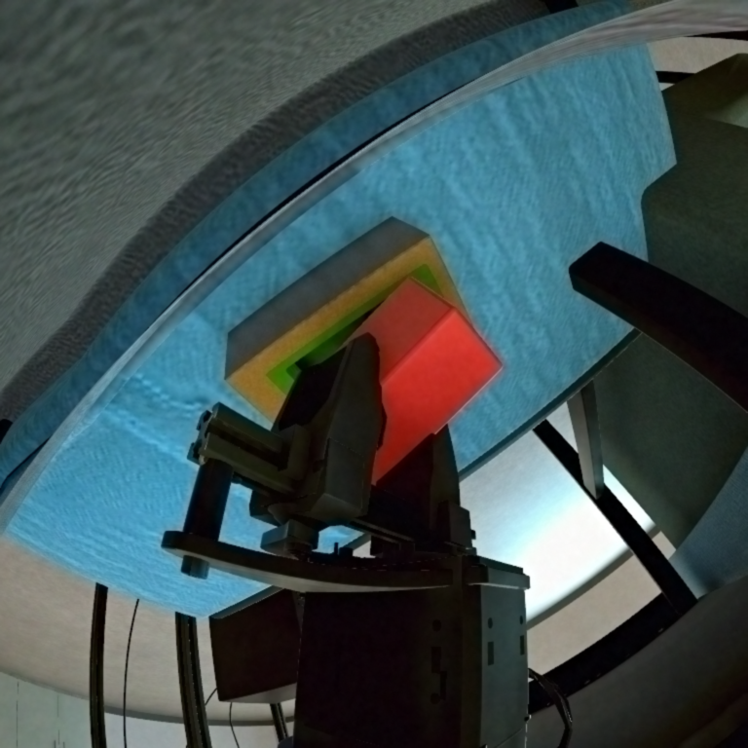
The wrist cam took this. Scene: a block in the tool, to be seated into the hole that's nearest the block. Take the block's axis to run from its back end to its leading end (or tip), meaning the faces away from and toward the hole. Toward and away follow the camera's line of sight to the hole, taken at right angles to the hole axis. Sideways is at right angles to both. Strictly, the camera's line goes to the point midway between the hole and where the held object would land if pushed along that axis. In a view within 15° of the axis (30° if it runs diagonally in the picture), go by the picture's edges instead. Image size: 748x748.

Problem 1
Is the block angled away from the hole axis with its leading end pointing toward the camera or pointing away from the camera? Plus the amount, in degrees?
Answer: away, 2°

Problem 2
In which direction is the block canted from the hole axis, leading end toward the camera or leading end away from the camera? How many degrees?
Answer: away, 2°
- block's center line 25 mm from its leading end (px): (401, 405)
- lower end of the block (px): (374, 364)
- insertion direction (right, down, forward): [-0.30, -0.54, 0.79]
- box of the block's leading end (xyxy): [285, 273, 457, 439]
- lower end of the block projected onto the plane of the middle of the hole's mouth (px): (359, 338)
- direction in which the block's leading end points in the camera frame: [-0.32, -0.50, 0.81]
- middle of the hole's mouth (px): (368, 351)
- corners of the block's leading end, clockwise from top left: (409, 273), (457, 327), (345, 439), (285, 404)

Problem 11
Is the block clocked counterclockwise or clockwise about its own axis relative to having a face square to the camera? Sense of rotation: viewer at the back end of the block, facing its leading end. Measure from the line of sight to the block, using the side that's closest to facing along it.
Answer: counterclockwise
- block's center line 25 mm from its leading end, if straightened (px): (399, 408)

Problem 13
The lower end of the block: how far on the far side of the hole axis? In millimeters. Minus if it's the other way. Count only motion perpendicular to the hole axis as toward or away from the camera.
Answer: -7.2

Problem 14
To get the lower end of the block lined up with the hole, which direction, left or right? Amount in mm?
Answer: right, 0.5 mm
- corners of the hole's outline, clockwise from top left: (284, 370), (414, 279), (444, 335), (327, 414)
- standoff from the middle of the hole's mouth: 19.3 mm

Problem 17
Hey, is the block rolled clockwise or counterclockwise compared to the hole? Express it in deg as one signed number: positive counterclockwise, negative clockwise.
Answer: 12

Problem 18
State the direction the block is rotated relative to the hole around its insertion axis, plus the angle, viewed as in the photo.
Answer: counterclockwise, 12°

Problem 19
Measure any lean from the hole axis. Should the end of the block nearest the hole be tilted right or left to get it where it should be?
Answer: right

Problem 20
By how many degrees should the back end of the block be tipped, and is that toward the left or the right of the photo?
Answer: 2°, toward the left.
